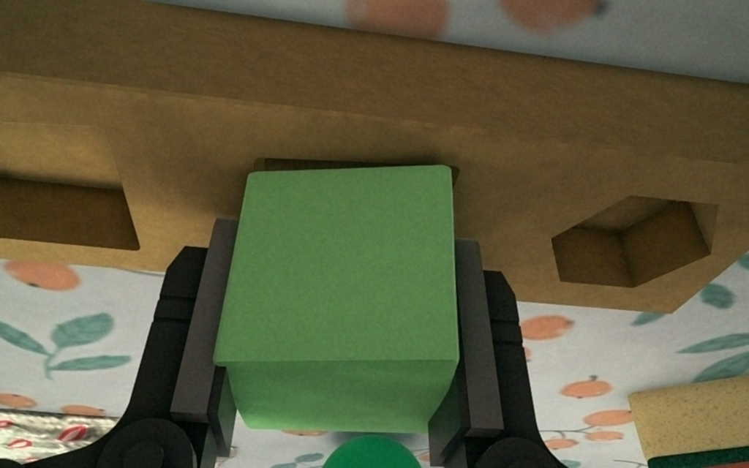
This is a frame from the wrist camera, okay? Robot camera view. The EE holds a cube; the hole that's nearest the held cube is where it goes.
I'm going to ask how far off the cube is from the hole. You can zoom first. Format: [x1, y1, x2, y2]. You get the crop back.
[190, 88, 570, 468]
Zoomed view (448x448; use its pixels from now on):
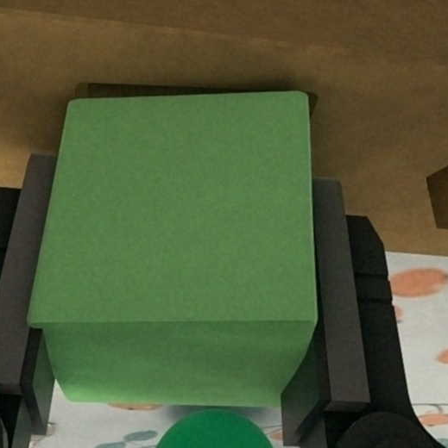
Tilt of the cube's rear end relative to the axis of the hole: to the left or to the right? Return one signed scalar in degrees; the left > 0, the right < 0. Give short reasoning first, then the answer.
Leading end at [187, 156]
30 mm back along its center line: [180, 315]
If it were straight, that would be at [181, 314]
The difference has a component of 1.1 px to the left
At about 6.63 px/mm, that's 1.1 / 6.63 = 0.2 mm
Its rear end leans asin(0.2 / 30) = 0° that way
Answer: 0
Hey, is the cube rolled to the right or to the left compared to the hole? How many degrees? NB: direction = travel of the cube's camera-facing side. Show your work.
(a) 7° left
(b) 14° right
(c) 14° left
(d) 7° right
Across its leading end, its midline runs from [80, 153] to [293, 159]
Matched to the hole, that would run from [79, 145] to [291, 167]
So it's rolled about 7° to the left
Answer: a
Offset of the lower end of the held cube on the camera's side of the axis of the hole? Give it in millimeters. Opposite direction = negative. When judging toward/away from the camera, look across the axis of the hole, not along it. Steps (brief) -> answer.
Leading end at [187, 156], hole at [186, 155]
Gap along the axis ≈ 1.7 mm
Pushed straight in, it lands at [188, 149]
Its miss has a component of 5.9 px nearer to the camera
Scale that way ≈ 3.4 px/mm
Offset = 5.9 / 3.4 = 1.7 mm
Answer: +1.7
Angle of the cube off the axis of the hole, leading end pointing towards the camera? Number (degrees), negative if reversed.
+1
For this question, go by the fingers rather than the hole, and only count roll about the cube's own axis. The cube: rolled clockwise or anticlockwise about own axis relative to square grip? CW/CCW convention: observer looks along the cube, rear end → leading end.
Anticlockwise
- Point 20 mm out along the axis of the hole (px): [182, 252]
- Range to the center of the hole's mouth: 12.1 cm
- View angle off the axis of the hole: 53°
